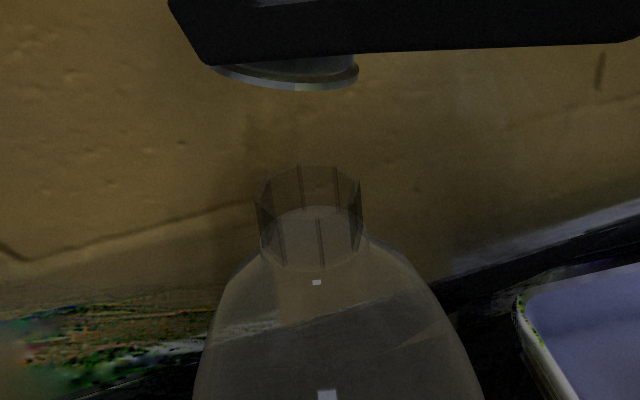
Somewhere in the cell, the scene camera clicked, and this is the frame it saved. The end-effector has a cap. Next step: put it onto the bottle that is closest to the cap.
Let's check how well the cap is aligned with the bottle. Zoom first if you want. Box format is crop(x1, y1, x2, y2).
crop(170, 0, 560, 390)
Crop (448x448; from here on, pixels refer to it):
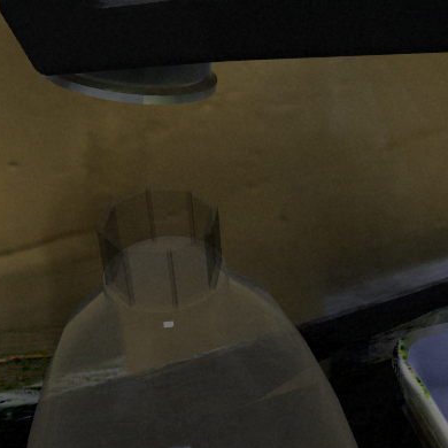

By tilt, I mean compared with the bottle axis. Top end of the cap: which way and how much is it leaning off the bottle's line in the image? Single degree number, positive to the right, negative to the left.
14°

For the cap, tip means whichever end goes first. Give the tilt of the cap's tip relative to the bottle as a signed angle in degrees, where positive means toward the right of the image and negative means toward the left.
-14°

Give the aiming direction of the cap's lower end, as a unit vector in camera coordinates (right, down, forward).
[-0.13, 0.89, 0.43]

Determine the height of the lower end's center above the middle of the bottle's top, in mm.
34 mm

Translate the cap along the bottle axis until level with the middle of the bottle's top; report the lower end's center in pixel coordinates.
(148, 226)

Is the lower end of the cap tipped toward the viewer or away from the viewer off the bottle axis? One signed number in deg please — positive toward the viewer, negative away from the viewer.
8

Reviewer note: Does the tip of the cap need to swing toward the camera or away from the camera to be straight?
The tip needs to swing 8° away from the camera.

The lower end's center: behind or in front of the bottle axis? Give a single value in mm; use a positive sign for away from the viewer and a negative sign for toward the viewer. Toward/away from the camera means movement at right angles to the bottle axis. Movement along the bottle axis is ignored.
-3

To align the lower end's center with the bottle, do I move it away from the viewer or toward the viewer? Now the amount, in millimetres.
Away, 3 mm

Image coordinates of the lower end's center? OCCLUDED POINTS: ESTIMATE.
(127, 75)

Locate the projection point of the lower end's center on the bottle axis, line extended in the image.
(138, 67)

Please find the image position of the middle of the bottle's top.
(157, 217)
